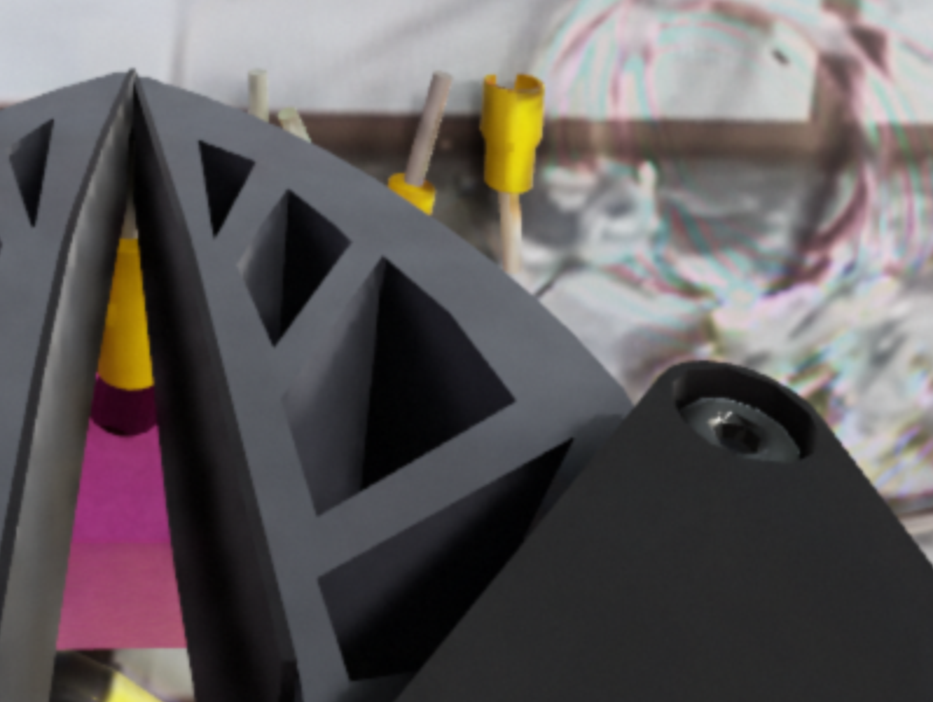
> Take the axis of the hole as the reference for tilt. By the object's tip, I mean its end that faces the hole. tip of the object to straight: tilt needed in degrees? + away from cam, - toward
+19°
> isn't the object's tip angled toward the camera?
yes
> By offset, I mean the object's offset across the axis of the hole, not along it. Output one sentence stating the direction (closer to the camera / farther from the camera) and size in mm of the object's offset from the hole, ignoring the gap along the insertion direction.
The object is 1.9 mm farther from the camera.
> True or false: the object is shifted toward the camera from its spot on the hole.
False
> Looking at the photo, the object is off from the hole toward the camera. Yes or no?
No
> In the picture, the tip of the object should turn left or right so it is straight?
left
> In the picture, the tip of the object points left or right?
right
